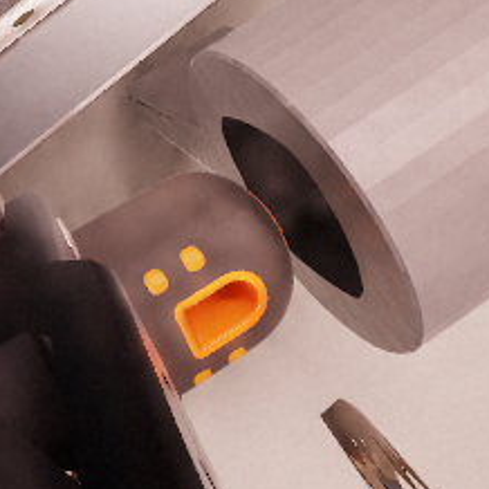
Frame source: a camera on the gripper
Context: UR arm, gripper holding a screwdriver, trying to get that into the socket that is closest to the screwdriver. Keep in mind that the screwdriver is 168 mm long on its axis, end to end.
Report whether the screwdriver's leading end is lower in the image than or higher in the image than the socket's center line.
lower
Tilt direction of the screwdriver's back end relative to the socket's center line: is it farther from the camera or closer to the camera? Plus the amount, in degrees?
closer, 7°
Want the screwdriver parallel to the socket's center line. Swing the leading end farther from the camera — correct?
no
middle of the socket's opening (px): [286, 204]
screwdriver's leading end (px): [267, 221]
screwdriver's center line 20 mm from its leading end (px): [172, 282]
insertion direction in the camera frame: [0.84, -0.54, 0.10]
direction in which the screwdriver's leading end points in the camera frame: [0.85, -0.49, 0.21]
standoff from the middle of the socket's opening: 3.8 mm
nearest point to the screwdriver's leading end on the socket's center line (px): [268, 216]
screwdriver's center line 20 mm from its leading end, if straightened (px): [172, 285]
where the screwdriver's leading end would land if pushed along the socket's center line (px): [285, 210]
